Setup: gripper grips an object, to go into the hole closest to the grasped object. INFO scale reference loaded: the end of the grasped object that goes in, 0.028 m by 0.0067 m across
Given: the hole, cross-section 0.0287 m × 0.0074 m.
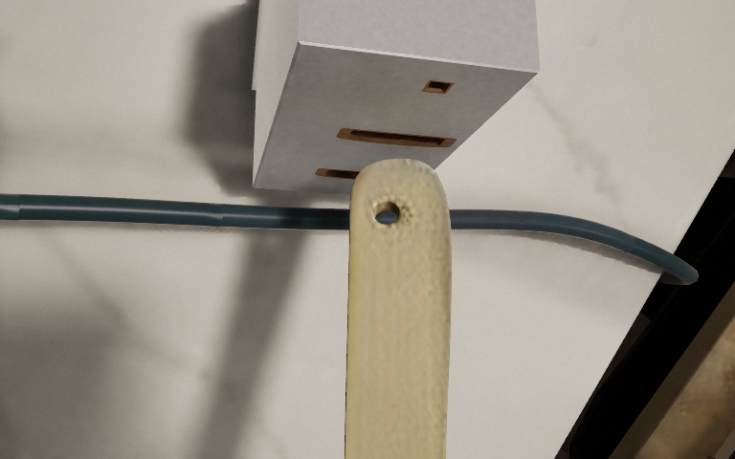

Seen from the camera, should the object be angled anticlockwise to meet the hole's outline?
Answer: No
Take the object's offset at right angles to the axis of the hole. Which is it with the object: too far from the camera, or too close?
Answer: Too close to the camera, 2.5 mm.
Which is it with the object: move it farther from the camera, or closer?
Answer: Move it farther from the camera, 2.5 mm.
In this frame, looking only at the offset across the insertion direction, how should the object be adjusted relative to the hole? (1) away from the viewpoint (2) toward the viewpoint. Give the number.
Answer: 1
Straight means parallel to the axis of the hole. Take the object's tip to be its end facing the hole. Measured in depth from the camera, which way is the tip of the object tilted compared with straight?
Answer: Away from the camera
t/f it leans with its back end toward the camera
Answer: true
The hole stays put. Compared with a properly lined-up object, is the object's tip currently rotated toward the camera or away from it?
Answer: The tip is rotated 12° away from the camera.
